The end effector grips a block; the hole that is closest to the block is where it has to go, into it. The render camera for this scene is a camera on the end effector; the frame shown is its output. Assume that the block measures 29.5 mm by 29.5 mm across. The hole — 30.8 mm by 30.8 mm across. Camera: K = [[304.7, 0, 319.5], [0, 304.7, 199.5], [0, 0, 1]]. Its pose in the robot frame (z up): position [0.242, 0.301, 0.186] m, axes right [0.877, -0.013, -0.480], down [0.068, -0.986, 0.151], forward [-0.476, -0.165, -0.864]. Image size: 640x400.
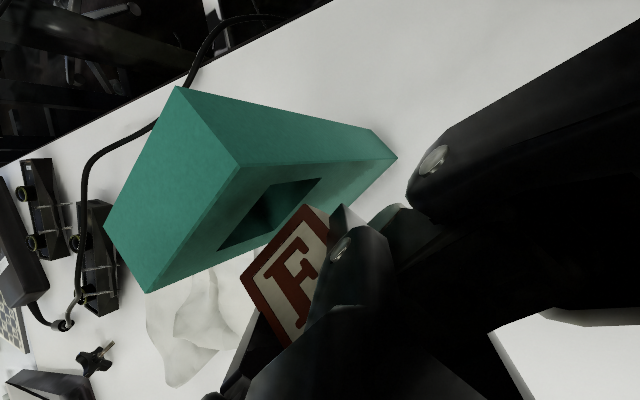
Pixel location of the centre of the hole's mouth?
(272, 212)
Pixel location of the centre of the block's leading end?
(298, 247)
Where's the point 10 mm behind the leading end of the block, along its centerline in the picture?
(316, 270)
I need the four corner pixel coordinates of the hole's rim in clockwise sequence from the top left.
(270, 184), (322, 177), (274, 230), (215, 252)
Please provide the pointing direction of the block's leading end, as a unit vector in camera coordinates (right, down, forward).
[-0.59, -0.62, 0.52]
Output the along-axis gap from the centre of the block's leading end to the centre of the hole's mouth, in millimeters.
14.5 mm
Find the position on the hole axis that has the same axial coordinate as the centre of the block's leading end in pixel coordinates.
(299, 245)
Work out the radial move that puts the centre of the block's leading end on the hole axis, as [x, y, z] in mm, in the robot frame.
[0.4, 0.4, -0.3]
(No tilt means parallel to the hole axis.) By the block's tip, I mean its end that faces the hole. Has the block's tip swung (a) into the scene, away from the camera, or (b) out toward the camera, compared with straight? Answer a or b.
a
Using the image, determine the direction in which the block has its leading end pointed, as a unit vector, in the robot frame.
[-0.80, 0.53, -0.26]
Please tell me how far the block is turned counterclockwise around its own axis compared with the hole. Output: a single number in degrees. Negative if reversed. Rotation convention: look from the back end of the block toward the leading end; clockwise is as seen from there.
-15
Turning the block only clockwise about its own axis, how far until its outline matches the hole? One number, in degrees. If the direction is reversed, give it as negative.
-15
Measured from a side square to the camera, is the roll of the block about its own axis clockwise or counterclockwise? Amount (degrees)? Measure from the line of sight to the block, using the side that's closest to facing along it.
Counterclockwise, 20°
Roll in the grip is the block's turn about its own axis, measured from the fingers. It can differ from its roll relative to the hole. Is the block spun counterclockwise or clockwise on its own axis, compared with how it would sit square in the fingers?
Clockwise
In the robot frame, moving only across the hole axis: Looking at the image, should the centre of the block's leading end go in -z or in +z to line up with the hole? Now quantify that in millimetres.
-z, 0.3 mm
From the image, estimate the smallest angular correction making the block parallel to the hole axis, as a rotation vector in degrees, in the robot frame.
[11, 11, -11]
